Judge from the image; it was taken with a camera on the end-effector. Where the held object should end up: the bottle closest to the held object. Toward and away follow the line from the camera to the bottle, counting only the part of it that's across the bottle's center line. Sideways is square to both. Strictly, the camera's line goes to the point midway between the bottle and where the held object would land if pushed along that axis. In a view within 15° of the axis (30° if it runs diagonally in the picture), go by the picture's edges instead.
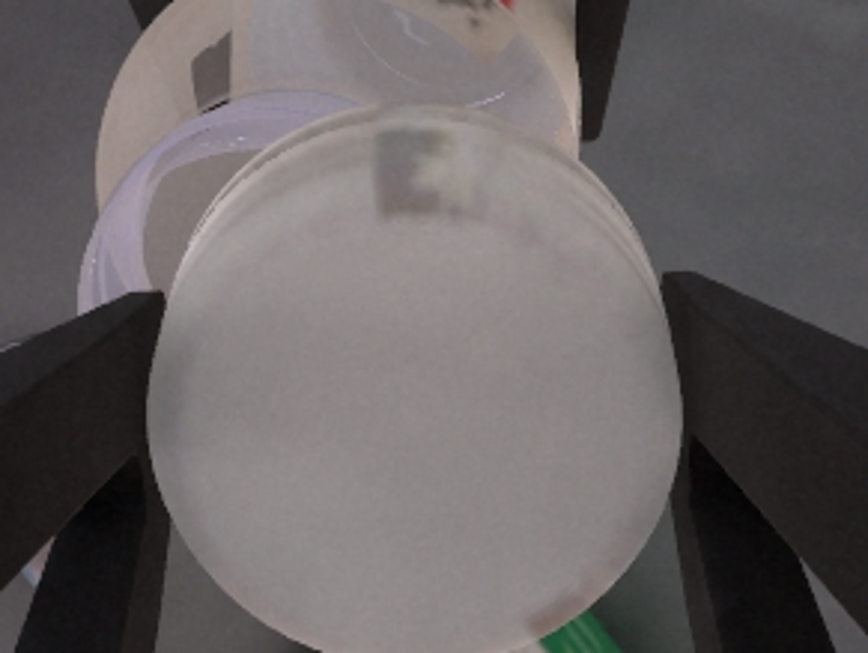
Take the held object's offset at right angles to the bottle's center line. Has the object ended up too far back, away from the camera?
No
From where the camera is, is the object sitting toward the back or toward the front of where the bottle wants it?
front
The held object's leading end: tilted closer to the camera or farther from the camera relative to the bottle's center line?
Farther
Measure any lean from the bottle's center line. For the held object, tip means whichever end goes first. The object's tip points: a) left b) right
a
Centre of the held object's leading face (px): (416, 333)
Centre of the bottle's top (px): (260, 320)
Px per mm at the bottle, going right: 10.9
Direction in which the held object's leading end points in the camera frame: [0.01, -0.20, 0.98]
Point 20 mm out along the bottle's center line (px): (205, 416)
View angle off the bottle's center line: 25°
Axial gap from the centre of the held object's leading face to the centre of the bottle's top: 5.8 mm
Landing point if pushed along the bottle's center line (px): (423, 308)
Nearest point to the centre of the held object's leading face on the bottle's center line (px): (246, 345)
